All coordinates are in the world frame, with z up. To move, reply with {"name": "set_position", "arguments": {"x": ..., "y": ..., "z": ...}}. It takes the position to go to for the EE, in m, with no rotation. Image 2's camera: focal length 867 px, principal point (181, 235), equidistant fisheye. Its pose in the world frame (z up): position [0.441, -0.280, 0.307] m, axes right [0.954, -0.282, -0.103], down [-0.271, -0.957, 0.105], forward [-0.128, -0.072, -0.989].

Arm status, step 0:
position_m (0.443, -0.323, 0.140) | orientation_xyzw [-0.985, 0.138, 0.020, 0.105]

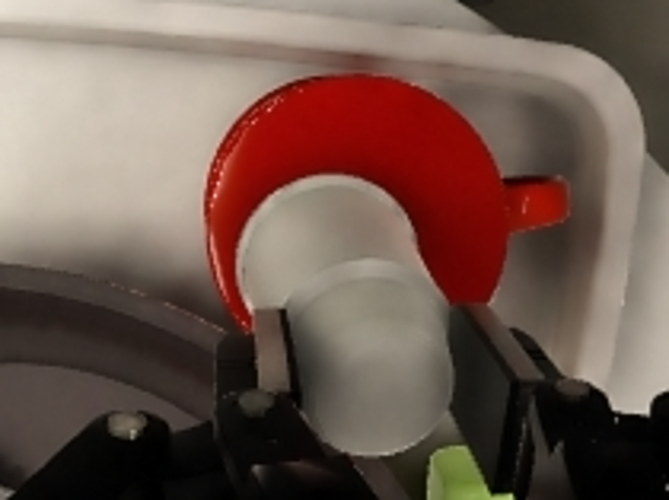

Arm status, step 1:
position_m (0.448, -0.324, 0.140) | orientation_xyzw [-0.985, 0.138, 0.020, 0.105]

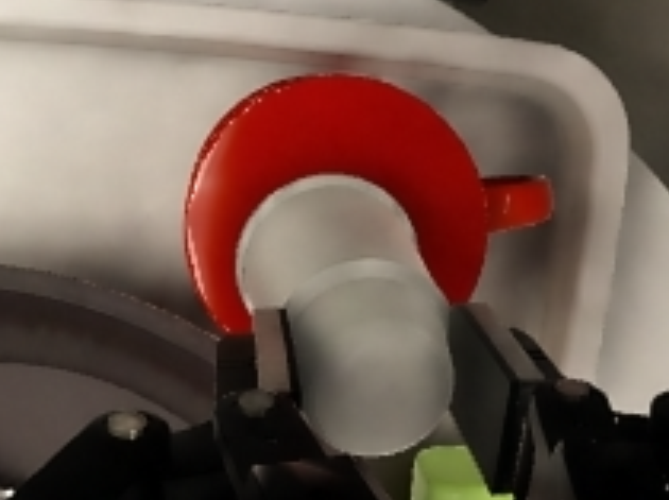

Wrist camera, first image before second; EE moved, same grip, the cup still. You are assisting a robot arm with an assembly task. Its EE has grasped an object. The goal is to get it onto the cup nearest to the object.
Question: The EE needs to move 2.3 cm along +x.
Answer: {"name": "set_position", "arguments": {"x": 0.471, "y": -0.324, "z": 0.140}}
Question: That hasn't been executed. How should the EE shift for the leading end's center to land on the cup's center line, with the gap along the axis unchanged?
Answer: {"name": "set_position", "arguments": {"x": 0.453, "y": -0.318, "z": 0.140}}
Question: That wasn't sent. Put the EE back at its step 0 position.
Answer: {"name": "set_position", "arguments": {"x": 0.443, "y": -0.323, "z": 0.140}}
